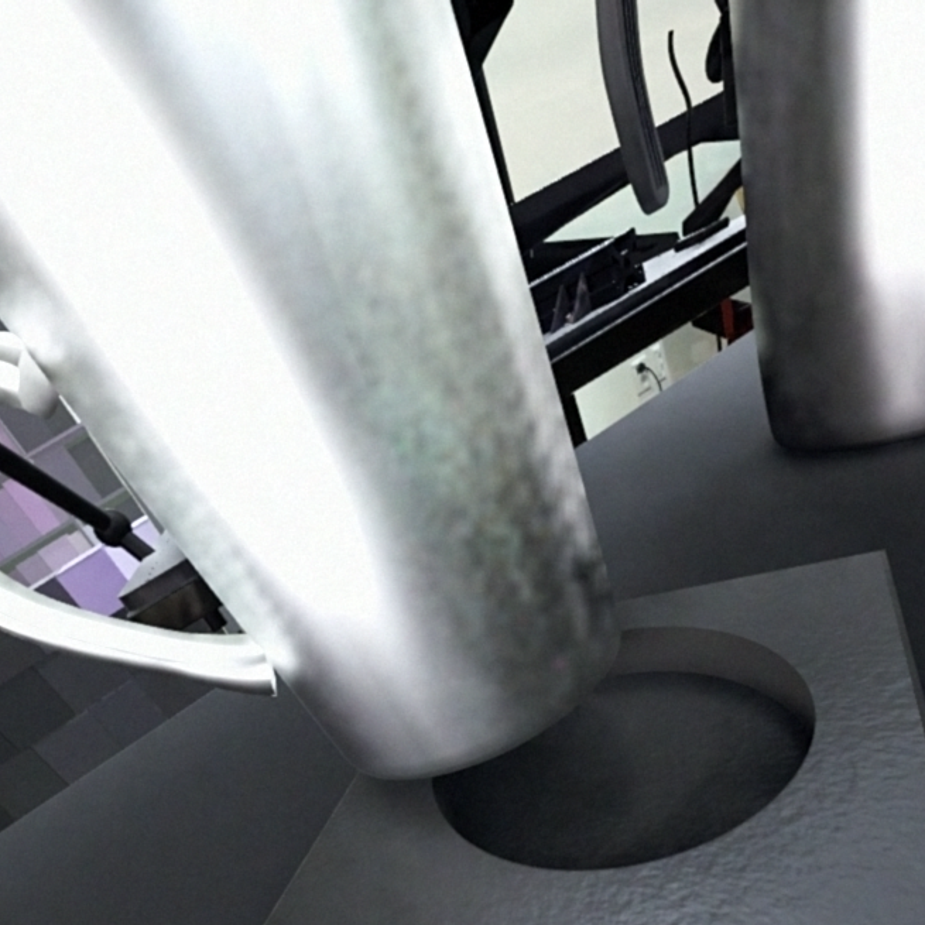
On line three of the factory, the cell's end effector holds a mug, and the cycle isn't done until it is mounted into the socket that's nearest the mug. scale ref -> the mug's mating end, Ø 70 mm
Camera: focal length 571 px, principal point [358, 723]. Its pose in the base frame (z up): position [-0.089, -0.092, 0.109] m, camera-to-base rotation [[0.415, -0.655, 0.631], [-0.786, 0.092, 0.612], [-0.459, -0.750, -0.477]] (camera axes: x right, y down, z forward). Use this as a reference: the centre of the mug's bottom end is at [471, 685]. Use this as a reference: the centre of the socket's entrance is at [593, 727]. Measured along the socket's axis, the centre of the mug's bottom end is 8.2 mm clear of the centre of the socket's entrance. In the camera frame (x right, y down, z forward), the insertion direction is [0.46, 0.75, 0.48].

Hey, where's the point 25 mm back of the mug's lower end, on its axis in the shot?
[424, 593]

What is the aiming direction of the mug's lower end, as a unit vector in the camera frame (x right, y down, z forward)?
[0.49, 0.78, 0.40]

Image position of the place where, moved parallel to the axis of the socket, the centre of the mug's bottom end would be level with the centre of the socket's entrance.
[483, 711]

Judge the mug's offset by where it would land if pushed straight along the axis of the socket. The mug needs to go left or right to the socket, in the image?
Right

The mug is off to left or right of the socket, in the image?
Left

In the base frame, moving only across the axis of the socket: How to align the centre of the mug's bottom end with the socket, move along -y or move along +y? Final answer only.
-y

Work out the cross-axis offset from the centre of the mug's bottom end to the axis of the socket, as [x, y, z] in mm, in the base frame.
[-9.5, -27.0, 0.0]

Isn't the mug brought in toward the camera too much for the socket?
No

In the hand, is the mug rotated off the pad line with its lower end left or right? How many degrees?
right, 3°

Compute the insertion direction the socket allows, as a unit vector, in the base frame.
[0.00, 0.00, -1.00]

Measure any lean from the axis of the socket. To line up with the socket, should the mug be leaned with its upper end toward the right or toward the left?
Its upper end should be leaned toward the right.

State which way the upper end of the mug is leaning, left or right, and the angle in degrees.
Left, 2 degrees

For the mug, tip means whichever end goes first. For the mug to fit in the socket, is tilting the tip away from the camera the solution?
Yes
